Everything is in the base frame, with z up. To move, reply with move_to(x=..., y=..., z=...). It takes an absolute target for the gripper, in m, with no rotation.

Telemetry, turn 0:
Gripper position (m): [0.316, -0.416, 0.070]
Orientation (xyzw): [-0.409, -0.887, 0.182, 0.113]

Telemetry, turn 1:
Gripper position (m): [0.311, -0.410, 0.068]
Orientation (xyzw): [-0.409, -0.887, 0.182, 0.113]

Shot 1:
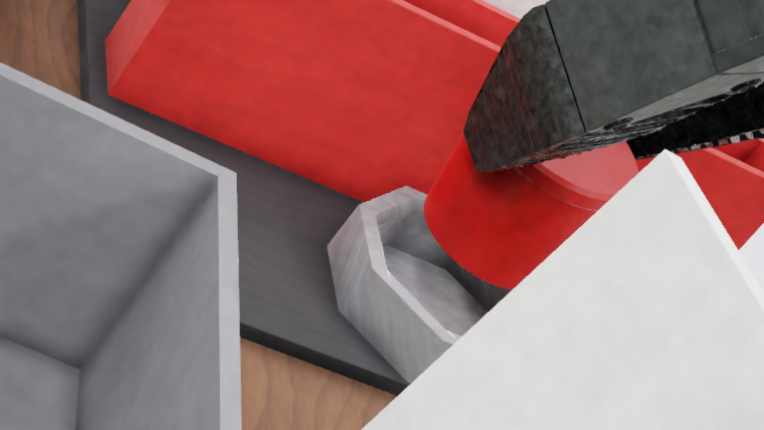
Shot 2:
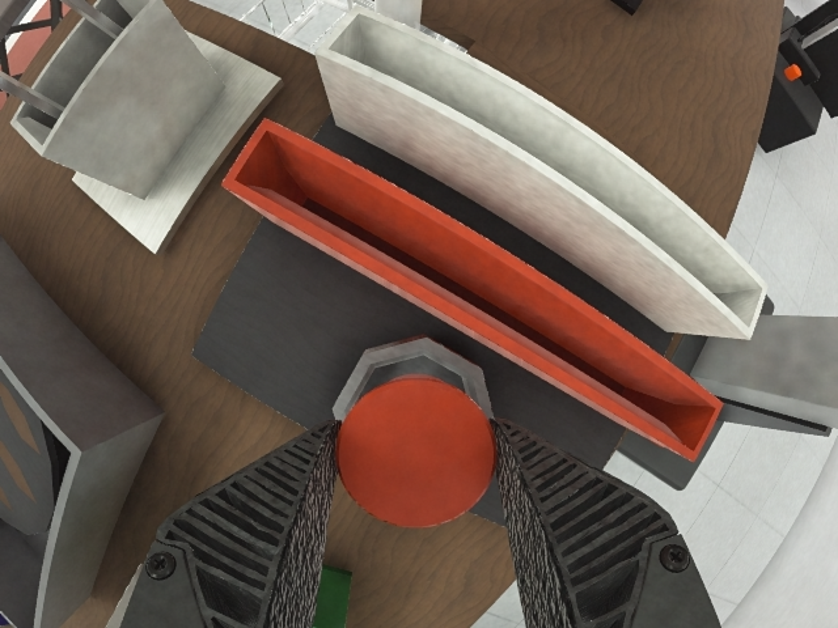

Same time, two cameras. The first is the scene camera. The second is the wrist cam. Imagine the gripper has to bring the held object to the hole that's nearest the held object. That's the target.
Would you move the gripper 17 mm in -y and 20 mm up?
move_to(x=0.311, y=-0.427, z=0.088)
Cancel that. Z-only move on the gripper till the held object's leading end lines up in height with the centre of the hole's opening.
move_to(x=0.311, y=-0.410, z=0.058)
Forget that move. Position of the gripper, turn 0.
[0.316, -0.416, 0.070]
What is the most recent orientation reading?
[-0.409, -0.887, 0.182, 0.113]
